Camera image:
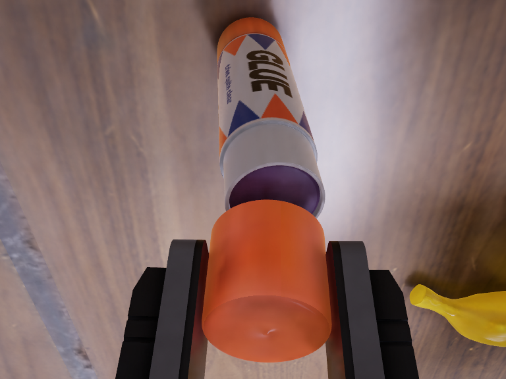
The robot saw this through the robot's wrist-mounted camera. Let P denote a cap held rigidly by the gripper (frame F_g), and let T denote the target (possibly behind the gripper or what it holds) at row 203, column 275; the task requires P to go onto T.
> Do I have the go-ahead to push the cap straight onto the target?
No. Swing the cap's back end 6 degrees right and 3 degrees towards the camera, pivoting on its leading end. Shift the cap 3.2 mm right and 4.9 mm towards the camera. Then push it straight on.
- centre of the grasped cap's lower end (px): (267, 240)
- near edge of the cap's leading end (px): (260, 199)
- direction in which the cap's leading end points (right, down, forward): [0.03, -0.68, 0.74]
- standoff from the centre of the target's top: 7.2 mm
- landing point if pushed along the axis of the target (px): (264, 219)
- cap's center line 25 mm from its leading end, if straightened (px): (279, 330)
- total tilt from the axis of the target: 7 degrees
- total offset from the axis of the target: 5.8 mm
